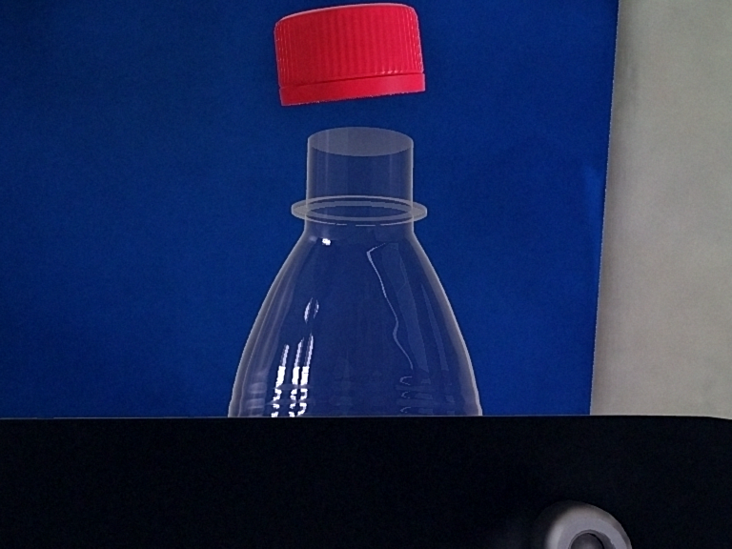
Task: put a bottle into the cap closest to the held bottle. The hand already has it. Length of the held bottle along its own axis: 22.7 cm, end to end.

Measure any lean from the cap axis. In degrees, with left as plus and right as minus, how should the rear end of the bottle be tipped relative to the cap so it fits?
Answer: -6.7°
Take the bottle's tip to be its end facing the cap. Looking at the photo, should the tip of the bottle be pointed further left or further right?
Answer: It should be pointed further left.
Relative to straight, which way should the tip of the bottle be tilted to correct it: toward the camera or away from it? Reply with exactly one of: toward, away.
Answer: toward
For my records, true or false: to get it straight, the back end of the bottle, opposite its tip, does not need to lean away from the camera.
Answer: False
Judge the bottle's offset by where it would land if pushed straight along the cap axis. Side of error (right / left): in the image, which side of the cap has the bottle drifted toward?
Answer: Right
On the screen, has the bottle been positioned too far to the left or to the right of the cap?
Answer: It has been positioned too far to the right.
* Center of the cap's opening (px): (353, 98)
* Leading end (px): (360, 142)
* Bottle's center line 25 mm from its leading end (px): (358, 245)
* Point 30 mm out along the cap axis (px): (366, 231)
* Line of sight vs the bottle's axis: 74.2°
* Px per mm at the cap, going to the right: 4.5
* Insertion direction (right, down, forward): [-0.10, -0.97, -0.23]
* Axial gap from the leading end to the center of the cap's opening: 10.4 mm
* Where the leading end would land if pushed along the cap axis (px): (356, 98)
